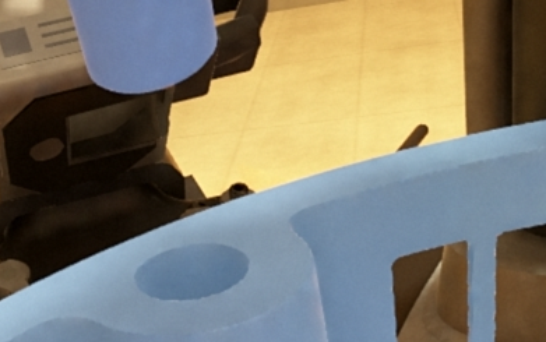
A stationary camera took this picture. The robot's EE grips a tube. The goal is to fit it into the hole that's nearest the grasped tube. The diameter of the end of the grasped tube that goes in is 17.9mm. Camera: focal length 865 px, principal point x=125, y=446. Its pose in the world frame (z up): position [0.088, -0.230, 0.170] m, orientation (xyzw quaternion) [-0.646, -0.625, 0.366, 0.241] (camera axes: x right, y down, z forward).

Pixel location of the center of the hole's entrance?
x=191, y=270
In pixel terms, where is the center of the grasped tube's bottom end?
x=153, y=59
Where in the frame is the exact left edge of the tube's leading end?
x=89, y=76
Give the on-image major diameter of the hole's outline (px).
116 px
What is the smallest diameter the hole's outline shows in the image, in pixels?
54 px
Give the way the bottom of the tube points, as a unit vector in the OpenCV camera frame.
[0.24, 0.60, 0.76]
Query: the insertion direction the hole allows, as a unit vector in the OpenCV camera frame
[0.17, 0.77, 0.62]
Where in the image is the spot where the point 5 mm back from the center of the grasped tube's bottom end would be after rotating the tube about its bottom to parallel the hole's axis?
x=147, y=20
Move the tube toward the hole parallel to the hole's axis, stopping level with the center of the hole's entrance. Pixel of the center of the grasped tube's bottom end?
x=184, y=278
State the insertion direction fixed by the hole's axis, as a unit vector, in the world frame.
[0.00, 0.00, -1.00]
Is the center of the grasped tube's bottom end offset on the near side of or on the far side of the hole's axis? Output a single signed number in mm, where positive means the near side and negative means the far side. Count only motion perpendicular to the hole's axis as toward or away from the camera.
2.2
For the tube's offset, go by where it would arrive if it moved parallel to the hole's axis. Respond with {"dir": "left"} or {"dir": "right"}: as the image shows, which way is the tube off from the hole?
{"dir": "left"}
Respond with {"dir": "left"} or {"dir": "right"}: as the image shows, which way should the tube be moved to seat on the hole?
{"dir": "right"}
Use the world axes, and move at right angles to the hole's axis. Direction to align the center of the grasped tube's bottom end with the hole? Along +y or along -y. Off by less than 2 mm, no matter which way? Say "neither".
neither
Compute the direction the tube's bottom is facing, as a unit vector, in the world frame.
[-0.22, 0.06, -0.97]
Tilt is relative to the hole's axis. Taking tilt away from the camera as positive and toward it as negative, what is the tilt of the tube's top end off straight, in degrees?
-12.7°
